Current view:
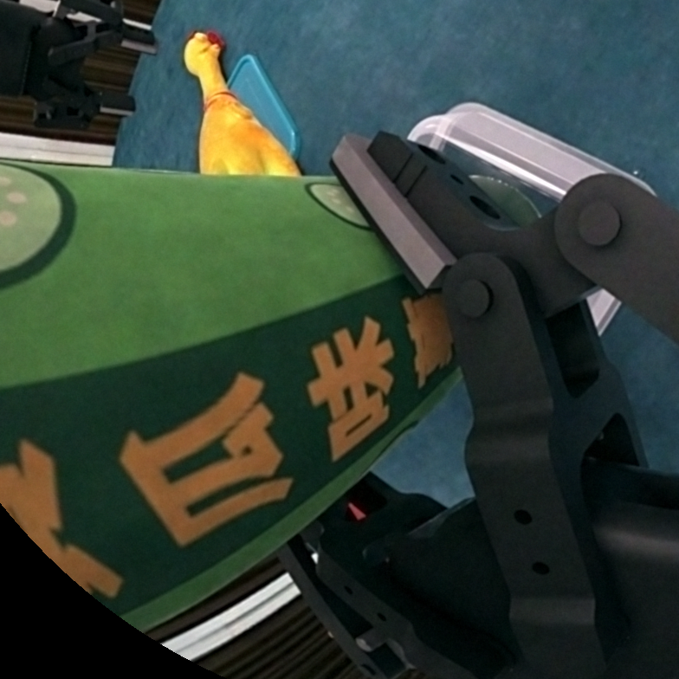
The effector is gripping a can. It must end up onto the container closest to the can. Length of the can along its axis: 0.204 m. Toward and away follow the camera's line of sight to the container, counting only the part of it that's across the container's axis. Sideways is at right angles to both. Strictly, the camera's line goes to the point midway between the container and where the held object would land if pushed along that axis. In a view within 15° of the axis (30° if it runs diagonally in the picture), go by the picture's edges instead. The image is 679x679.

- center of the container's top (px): (474, 246)
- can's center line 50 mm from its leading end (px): (424, 273)
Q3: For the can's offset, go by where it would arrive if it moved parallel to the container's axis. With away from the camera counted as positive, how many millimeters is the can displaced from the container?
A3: -4 mm
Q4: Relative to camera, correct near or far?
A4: Far
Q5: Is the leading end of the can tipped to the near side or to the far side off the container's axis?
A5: far side
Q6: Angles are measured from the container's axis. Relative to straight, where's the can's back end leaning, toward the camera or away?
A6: It's leaning toward the camera.
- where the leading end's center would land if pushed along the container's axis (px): (482, 247)
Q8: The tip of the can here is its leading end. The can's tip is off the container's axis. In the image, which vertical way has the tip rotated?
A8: Up
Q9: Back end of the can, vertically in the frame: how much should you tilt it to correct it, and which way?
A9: 2°, up
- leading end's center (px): (477, 249)
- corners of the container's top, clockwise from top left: (417, 114), (629, 224), (536, 380), (360, 256)
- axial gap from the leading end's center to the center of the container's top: 6 mm
